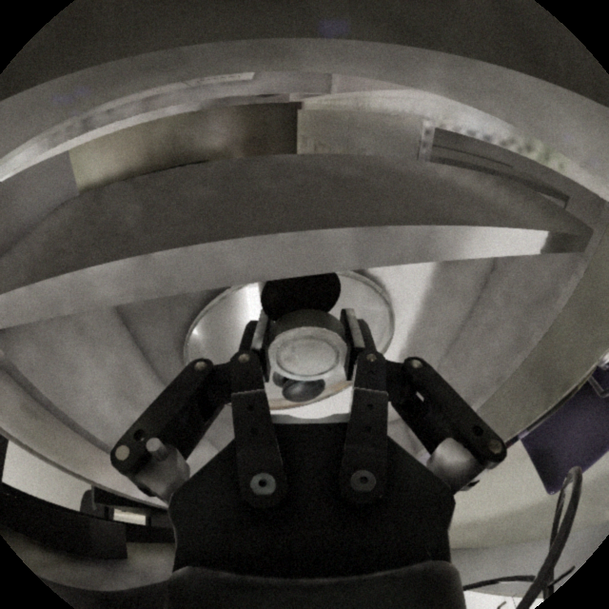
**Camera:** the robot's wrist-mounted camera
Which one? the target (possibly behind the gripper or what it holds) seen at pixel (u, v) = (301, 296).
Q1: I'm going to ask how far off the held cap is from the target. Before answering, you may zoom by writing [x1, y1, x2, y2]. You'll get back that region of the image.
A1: [220, 220, 410, 410]
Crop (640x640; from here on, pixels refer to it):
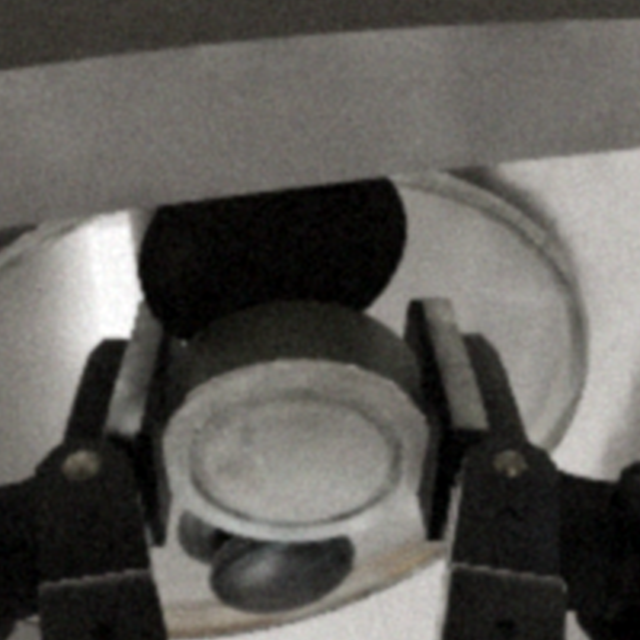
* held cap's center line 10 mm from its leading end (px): (296, 449)
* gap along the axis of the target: 8.5 mm
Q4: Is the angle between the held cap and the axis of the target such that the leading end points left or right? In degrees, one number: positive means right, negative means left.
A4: 11.5
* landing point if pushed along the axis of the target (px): (281, 361)
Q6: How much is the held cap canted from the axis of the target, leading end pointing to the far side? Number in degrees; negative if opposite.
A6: 6.1
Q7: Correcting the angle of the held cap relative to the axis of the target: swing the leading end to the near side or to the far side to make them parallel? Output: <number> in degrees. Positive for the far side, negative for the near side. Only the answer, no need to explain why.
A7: -6.1
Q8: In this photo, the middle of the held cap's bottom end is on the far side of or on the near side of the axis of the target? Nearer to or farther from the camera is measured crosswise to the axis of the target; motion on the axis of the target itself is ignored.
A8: far side
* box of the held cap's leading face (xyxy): [164, 301, 423, 480]
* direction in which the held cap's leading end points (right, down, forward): [-0.02, -0.63, 0.78]
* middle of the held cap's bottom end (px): (294, 400)
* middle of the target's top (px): (276, 258)
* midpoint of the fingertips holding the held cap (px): (292, 337)
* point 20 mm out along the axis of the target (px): (312, 356)
